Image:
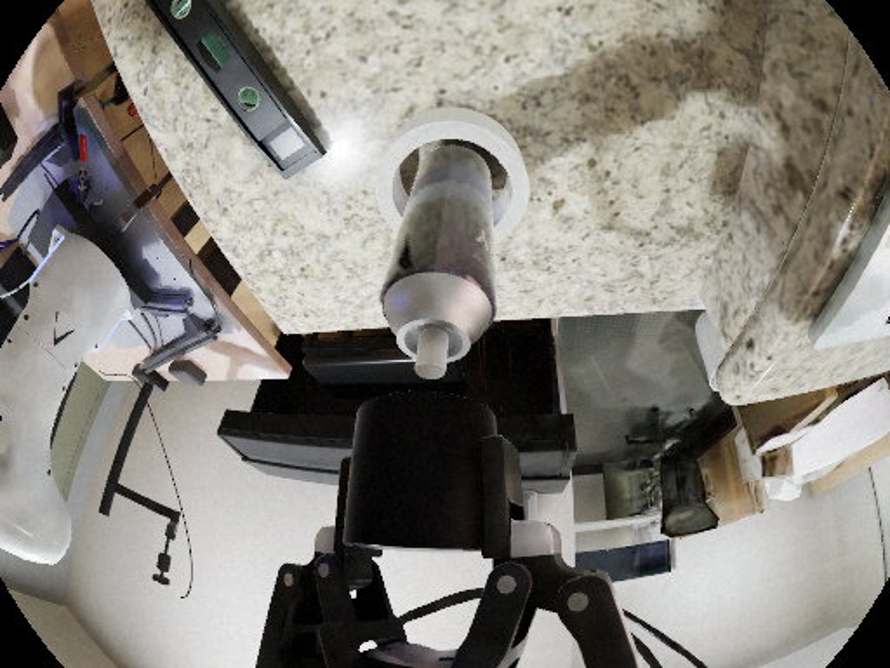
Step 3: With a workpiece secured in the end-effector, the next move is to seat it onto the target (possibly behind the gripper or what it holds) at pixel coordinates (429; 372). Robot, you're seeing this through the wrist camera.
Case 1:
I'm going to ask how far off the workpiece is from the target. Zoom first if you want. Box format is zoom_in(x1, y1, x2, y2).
zoom_in(310, 330, 530, 550)
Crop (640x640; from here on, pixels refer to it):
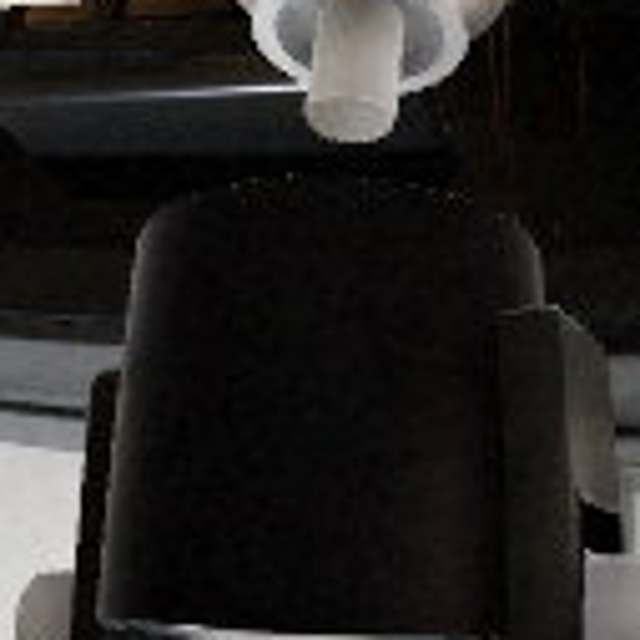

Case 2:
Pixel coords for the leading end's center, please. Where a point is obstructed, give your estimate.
(338,267)

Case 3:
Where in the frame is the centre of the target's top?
(348,123)

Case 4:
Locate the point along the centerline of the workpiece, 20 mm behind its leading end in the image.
(332,420)

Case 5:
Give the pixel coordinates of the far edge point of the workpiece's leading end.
(330,331)

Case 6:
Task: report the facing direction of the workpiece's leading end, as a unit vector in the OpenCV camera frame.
[0.01, -0.80, 0.60]

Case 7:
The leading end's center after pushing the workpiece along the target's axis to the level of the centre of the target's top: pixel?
(351,148)

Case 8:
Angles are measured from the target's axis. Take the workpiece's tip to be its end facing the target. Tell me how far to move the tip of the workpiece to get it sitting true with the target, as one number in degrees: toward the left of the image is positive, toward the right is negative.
-4°

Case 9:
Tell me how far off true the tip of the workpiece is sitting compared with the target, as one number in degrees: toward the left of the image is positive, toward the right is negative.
4°

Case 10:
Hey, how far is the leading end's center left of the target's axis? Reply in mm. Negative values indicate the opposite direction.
-0.7

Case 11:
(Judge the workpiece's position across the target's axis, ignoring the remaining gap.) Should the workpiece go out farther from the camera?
No
